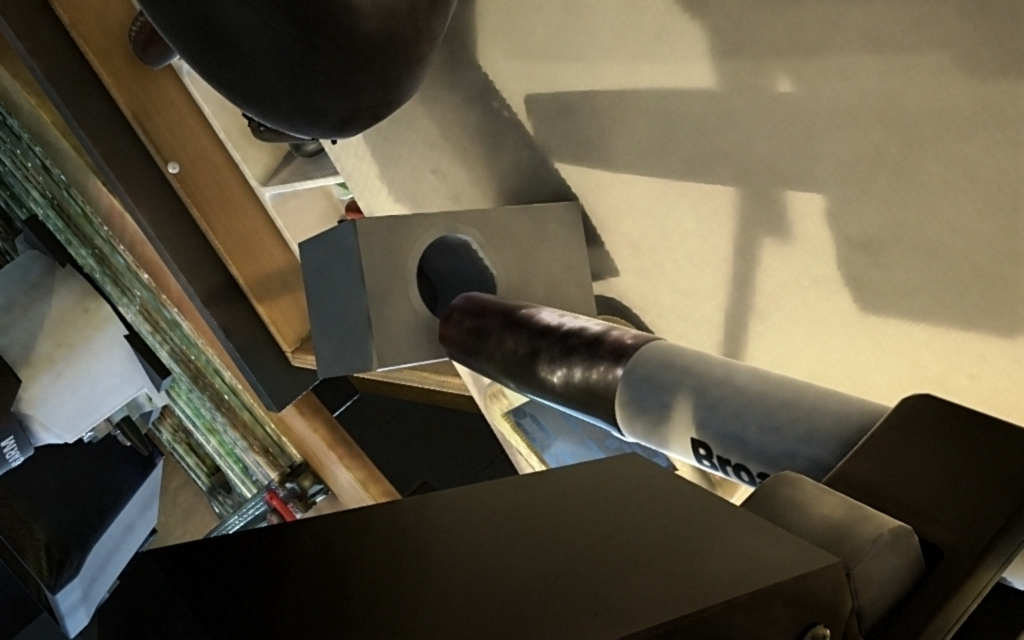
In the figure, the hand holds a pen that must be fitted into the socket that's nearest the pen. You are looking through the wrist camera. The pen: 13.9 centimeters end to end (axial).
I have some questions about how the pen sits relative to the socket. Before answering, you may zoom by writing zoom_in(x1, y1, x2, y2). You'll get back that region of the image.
zoom_in(240, 120, 680, 560)
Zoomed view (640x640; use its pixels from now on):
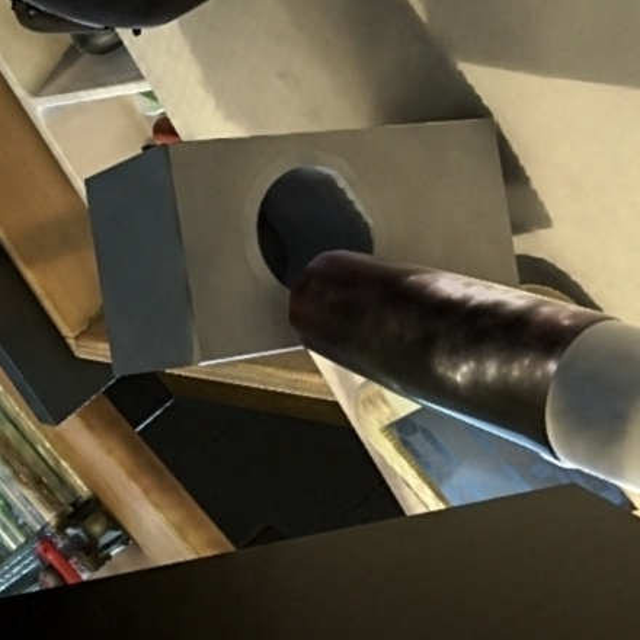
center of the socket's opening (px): [317, 232]
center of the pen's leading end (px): [327, 301]
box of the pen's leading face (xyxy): [285, 248, 368, 353]
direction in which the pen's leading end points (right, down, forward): [-0.66, -0.21, 0.73]
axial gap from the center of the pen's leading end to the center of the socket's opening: 6.8 mm
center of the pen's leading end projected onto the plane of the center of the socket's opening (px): [305, 305]

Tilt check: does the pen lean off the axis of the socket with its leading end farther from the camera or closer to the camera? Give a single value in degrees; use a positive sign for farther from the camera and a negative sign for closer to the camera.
-6.7

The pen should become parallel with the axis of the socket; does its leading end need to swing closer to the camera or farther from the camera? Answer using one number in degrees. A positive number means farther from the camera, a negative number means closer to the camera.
6.7

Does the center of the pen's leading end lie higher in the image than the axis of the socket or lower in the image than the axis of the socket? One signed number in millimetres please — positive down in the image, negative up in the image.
10.3

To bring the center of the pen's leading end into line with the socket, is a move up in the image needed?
yes

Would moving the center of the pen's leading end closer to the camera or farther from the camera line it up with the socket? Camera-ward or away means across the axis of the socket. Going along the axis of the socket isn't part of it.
farther

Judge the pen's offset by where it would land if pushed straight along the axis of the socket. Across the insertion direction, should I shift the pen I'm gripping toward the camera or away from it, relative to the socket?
I should shift it away from the camera.

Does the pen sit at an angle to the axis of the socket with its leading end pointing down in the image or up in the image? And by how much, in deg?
up, 19.2 degrees

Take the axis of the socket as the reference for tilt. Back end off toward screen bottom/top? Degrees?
Toward screen bottom, 19.2°
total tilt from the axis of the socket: 20.3 degrees
